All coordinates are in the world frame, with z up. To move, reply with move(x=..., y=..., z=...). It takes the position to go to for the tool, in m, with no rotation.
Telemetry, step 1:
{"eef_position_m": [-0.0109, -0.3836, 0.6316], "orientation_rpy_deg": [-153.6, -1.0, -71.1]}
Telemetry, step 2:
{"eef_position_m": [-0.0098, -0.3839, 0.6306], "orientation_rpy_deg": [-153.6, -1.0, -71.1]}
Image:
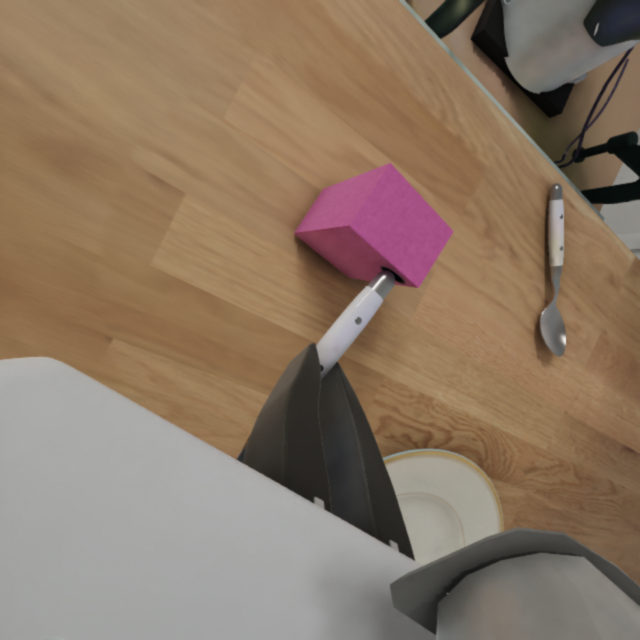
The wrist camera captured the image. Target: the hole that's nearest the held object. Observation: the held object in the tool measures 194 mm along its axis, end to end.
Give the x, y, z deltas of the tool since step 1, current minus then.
[0.0011, -0.0003, -0.0010]
